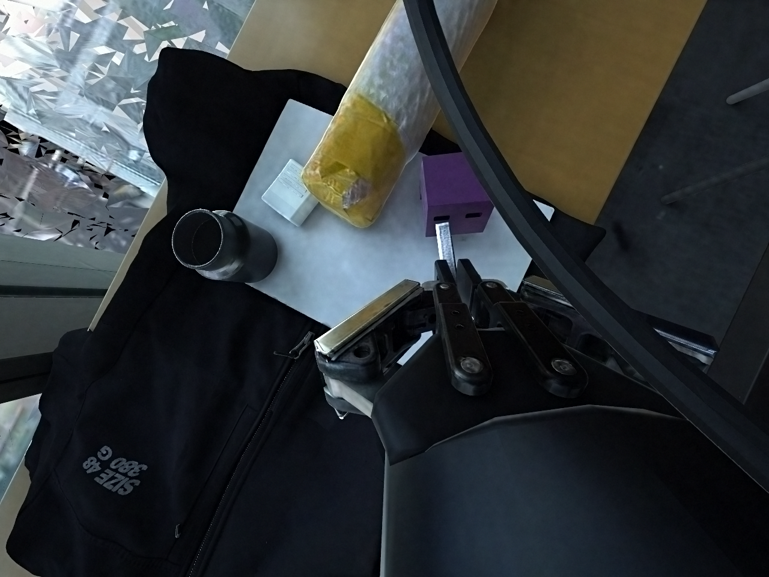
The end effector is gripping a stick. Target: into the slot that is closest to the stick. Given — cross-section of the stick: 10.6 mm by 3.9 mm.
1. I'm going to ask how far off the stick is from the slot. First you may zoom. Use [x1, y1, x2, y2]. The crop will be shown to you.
[390, 200, 490, 300]
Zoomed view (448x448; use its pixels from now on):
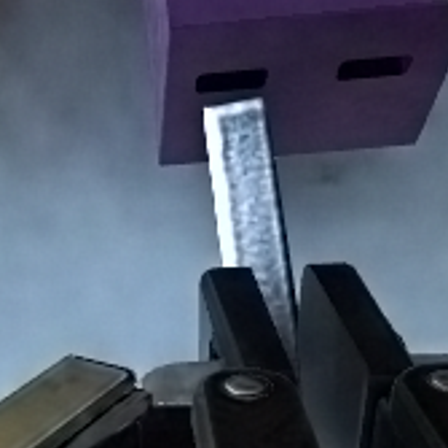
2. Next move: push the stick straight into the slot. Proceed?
No. Roll the stick 11° clockwise, as seen from its back end. Then slide it straight in.
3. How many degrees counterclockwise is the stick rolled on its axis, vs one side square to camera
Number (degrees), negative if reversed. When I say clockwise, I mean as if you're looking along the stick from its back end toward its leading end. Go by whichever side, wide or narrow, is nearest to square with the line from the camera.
0
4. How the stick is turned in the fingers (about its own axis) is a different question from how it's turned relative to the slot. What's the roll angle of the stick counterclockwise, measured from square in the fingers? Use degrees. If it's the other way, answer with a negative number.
12
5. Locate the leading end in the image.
(233, 105)
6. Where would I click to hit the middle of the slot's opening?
(231, 81)
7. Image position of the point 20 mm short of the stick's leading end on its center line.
(247, 206)
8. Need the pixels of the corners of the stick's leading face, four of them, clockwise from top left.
(201, 105), (265, 92), (266, 105), (203, 118)
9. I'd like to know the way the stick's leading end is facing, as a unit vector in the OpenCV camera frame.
[-0.02, -0.92, 0.38]
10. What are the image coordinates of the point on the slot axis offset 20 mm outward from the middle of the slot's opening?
(245, 181)
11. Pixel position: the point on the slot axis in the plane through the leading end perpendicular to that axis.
(234, 105)
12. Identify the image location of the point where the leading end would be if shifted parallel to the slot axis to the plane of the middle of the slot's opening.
(230, 80)
